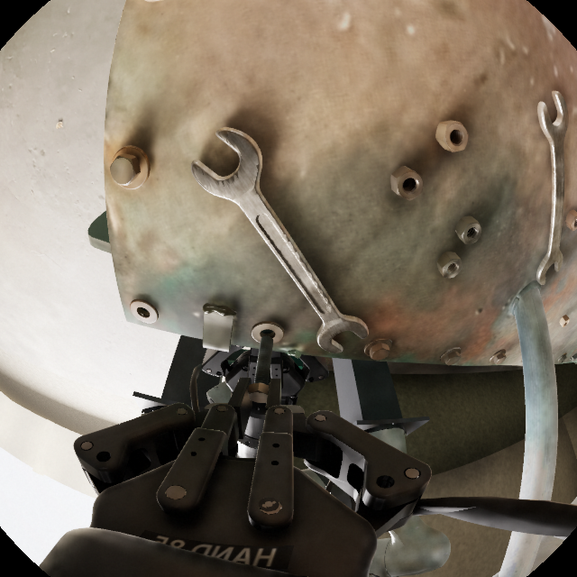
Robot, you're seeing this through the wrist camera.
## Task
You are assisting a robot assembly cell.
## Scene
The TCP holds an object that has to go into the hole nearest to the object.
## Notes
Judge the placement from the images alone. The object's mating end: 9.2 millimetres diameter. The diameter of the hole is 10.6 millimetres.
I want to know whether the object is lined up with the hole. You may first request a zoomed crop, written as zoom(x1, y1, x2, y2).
zoom(220, 280, 320, 380)
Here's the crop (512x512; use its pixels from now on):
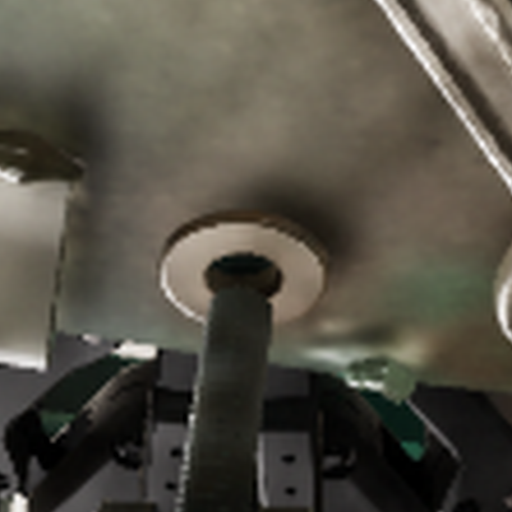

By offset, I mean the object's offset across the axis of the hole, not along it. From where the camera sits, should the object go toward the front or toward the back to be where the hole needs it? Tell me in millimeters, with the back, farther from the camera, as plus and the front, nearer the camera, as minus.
-1.5 mm

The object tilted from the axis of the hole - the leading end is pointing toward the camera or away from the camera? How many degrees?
0 degrees

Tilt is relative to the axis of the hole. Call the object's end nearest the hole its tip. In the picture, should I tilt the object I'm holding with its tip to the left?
Yes

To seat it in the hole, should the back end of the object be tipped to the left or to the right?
right

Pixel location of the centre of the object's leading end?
(241, 304)

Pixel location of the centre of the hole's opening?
(243, 278)

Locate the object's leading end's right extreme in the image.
(274, 308)

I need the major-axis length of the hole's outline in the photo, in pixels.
81 px

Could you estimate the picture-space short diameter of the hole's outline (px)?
52 px

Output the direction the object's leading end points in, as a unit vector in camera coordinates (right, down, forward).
[0.05, -0.62, 0.78]

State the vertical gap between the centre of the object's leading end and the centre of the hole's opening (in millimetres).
3.3 mm

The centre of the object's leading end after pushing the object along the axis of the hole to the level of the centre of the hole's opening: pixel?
(242, 286)
